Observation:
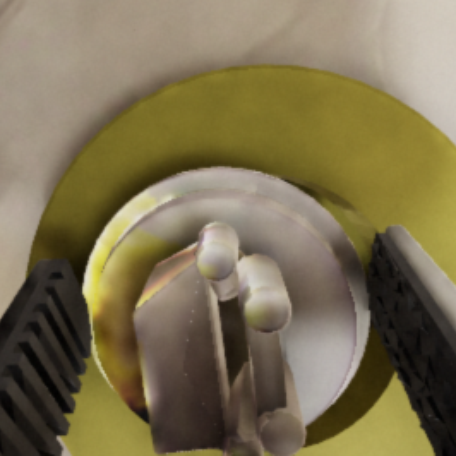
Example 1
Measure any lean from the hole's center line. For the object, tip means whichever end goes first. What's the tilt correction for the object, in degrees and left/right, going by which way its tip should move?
2° left
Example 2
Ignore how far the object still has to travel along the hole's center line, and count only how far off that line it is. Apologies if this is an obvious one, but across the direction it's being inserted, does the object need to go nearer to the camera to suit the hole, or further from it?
further
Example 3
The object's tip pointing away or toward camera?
toward
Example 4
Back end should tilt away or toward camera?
toward
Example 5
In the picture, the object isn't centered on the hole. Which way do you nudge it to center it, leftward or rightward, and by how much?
Rightward, 10.1 mm
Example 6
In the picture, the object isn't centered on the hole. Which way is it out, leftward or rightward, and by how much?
Leftward, 10.1 mm
